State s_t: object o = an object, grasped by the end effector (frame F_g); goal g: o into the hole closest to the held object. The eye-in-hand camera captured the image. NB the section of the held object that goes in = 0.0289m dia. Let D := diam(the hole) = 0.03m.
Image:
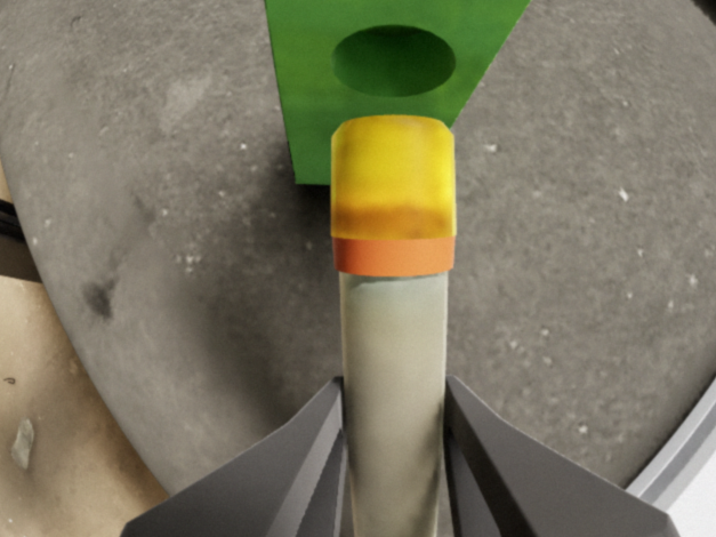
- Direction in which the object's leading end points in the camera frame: [-0.01, -0.99, -0.16]
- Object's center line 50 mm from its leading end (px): x=394, y=334
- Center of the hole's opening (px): x=393, y=65
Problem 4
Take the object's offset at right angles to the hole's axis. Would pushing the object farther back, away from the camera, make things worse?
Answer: Yes
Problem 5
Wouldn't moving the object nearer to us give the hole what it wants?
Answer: Yes
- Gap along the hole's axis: 15.1 mm
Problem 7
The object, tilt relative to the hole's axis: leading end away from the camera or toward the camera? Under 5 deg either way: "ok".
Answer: Toward
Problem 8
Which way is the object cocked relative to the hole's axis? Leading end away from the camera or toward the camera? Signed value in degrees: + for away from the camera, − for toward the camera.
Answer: -18
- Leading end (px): x=392, y=124
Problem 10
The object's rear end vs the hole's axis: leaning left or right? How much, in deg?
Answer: Right, 1 deg
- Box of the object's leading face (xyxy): [336, 113, 448, 133]
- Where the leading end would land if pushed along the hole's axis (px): x=392, y=72
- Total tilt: 18 deg
